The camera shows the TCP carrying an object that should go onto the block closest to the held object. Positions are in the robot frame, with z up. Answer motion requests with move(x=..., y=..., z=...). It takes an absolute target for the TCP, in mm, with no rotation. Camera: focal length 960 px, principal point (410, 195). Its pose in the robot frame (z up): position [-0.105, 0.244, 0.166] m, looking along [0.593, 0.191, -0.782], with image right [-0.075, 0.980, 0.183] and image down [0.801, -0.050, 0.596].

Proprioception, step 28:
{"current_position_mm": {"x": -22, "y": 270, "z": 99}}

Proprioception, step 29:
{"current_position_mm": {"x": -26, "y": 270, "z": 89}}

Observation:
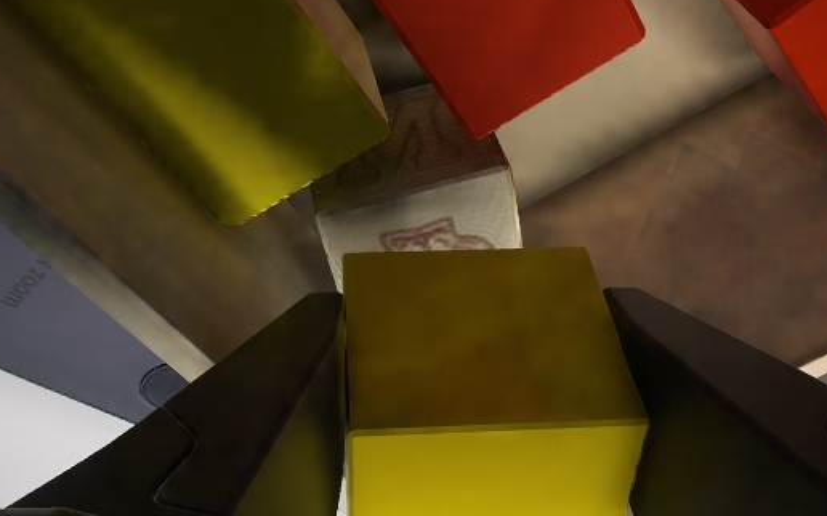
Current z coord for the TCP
89 mm
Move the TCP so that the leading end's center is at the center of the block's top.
move(x=-16, y=272, z=64)
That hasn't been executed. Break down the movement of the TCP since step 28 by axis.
{"x": -4, "y": 0, "z": -10}
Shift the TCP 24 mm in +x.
move(x=-2, y=270, z=89)
